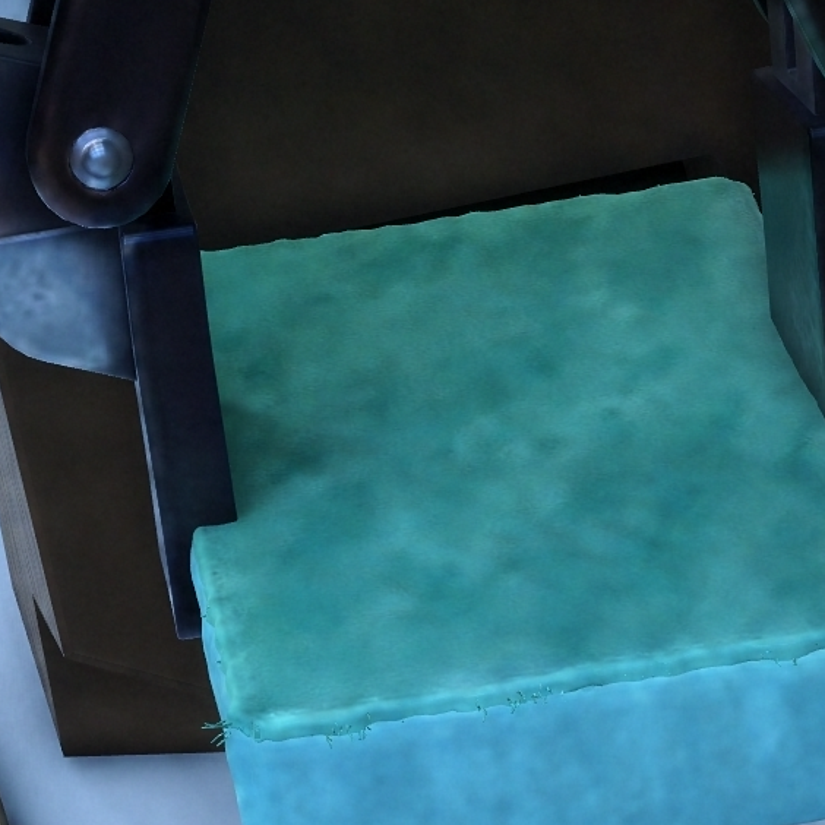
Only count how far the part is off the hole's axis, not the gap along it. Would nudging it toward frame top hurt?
Yes
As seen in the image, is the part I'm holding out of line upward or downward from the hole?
upward
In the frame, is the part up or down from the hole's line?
It's up from the line in the frame.
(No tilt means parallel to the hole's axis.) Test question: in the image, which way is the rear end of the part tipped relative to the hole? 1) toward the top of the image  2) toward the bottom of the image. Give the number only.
2
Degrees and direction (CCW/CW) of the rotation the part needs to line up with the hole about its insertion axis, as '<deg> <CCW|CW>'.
2.8 CCW
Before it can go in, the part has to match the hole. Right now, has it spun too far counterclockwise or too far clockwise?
clockwise
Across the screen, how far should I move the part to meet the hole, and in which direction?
1.6 mm to the right
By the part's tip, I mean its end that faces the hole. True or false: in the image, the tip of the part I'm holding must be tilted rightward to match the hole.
False
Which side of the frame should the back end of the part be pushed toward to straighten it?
Right
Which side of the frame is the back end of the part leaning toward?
Left
